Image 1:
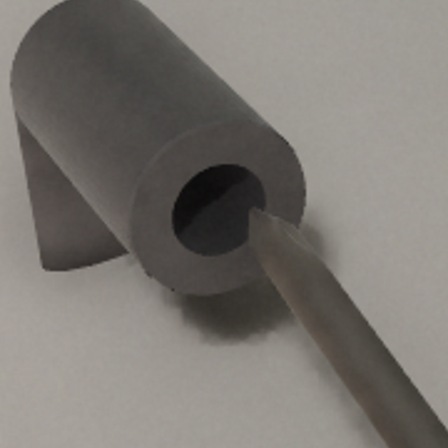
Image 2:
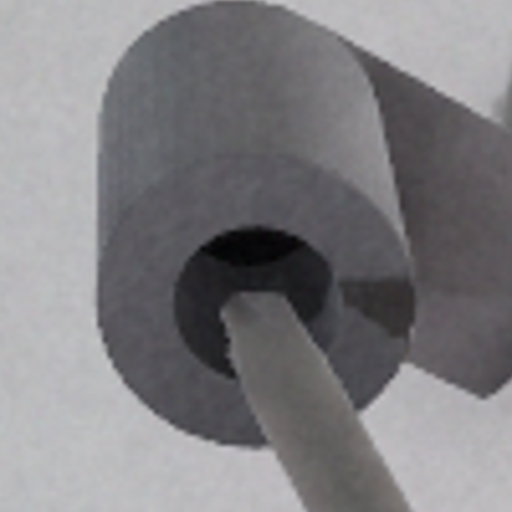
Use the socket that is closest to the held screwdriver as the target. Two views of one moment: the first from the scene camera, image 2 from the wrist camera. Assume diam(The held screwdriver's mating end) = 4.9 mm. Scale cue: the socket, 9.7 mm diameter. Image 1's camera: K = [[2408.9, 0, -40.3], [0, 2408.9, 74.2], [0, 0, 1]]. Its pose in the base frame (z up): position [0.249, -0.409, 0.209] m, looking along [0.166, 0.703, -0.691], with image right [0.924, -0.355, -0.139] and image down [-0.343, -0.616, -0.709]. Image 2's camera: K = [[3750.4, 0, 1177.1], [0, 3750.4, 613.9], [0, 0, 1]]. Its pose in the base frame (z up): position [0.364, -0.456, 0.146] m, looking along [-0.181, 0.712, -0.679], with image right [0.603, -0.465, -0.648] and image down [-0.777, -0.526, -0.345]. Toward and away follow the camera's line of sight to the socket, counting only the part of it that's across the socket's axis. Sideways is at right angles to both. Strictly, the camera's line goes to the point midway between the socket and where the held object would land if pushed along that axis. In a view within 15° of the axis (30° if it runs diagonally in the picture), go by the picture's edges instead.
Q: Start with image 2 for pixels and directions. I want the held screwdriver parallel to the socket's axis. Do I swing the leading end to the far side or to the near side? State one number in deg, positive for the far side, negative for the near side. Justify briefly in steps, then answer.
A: Leading end at [240, 295]
20 mm back along its center line: [330, 460]
If it were straight, that would be at [250, 419]
The difference has a component of 51.1 px to the far side
At about 17.74 px/mm, that's 51.1 / 17.74 = 2.9 mm
Its back end leans asin(2.9 / 20) = 8° that way, so its leading end points to the near side
=> 8
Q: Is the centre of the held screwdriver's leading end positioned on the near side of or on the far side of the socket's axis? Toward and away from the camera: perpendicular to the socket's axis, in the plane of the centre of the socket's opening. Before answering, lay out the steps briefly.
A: Image 2: leading end at [240, 295], socket at [258, 305]
Image 1: leading end at [252, 209], socket at [219, 210]
Let g be the gap along the axis, d the offset away from image 2's camera, and s the offset to the right in image 2
s ≈ -1.0 mm
In image 2 it looks -0.6 mm out along the axis: 0.33 g + 0.95 d + 0.01 s = -0.6
In image 1 it looks 2.0 mm out along the axis: 0.57 g + 0.18 d + 0.8 s = 2.0
Solving: g = 5.7 mm, d = -2.6 mm
=> near side
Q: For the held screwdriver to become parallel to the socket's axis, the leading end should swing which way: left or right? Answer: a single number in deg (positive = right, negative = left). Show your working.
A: Leading end at [240, 295]
20 mm back along its center line: [330, 460]
If it were straight, that would be at [250, 419]
The difference has a component of 76.2 px right
At about 19.47 px/mm, that's 76.2 / 19.47 = 3.9 mm
Its back end leans asin(3.9 / 20) = 11° that way, so its leading end points left
=> 11
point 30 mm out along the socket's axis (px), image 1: [358, 361]
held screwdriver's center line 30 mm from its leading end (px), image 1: [411, 429]
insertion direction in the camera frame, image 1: [-0.30, -0.37, 0.88]
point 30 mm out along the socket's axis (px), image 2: [276, 494]
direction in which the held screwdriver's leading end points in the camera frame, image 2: [-0.43, -0.50, 0.75]
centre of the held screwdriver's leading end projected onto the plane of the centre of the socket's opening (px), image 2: [237, 264]
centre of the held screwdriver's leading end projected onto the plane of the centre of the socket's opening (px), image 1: [228, 184]
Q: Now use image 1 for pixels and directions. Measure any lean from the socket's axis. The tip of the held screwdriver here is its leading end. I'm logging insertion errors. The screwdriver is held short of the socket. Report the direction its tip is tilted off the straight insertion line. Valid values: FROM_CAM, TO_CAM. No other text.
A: TO_CAM
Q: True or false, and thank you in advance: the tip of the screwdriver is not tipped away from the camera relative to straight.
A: True
